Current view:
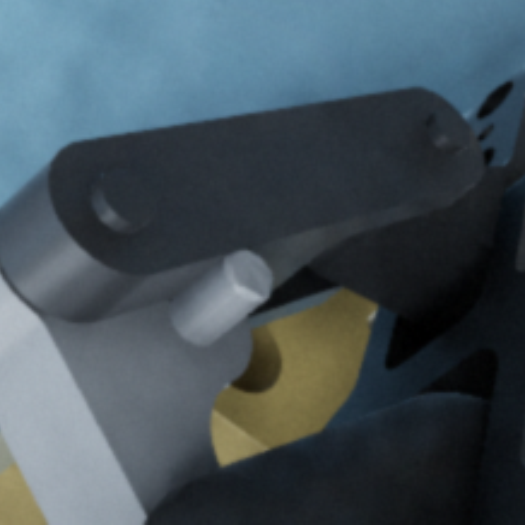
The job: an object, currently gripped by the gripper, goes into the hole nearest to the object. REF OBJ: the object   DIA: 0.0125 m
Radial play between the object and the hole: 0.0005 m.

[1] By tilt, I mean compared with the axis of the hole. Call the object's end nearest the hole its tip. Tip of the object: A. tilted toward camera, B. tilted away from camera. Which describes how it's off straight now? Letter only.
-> A
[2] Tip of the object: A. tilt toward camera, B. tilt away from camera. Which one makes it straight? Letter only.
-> B
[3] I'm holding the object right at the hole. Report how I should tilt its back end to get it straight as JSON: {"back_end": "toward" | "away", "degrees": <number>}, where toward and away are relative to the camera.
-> {"back_end": "toward", "degrees": 11}
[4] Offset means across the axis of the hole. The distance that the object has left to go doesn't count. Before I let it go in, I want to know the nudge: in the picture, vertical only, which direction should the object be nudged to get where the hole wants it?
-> Up
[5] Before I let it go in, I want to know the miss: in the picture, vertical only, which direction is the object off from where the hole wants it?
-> Down
